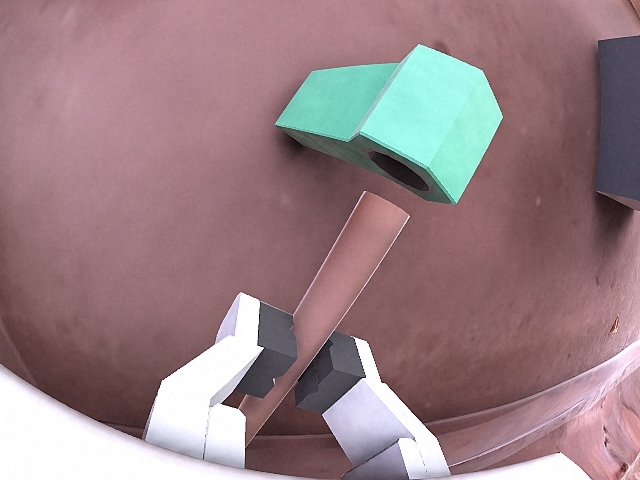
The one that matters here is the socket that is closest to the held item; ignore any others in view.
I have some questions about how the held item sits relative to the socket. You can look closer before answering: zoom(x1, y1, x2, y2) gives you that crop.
zoom(270, 100, 520, 350)
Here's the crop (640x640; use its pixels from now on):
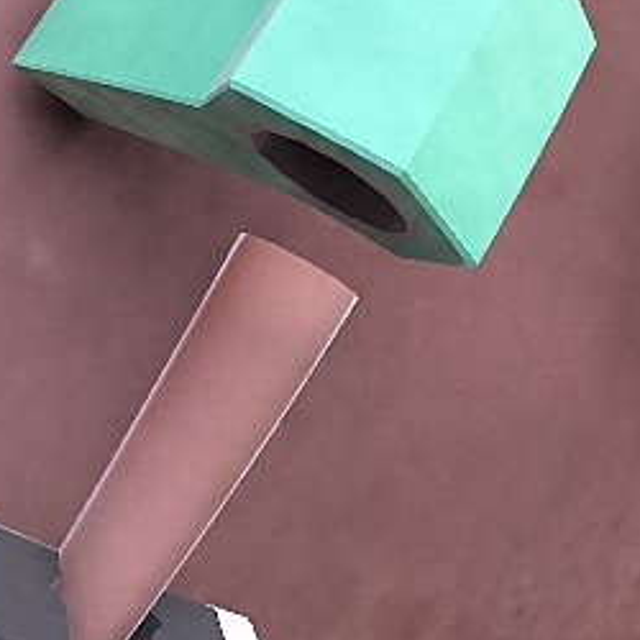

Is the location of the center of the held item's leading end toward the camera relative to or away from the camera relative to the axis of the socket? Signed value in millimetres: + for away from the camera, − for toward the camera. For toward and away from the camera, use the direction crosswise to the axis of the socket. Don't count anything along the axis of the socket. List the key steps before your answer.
Leading end at [299, 265], socket at [327, 183]
Gap along the axis ≈ 8.5 mm
Pushed straight in, it lands at [348, 187]
Its miss has a component of 7.4 px toward the camera
Scale that way ≈ 2.44 px/mm
Offset = 7.4 / 2.44 = 3.0 mm
=> -3.0

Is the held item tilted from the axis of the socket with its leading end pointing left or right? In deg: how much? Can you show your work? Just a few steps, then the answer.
Leading end at [299, 265]
30 mm back along its center line: [136, 549]
If it were straight, that would be at [118, 539]
The difference has a component of 20.2 px right
At about 10.71 px/mm, that's 20.2 / 10.71 = 1.9 mm
Its back end leans asin(1.9 / 30) = 4° that way, so its leading end points left
=> Left, 4°

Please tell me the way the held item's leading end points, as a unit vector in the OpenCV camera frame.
[0.48, -0.87, -0.11]
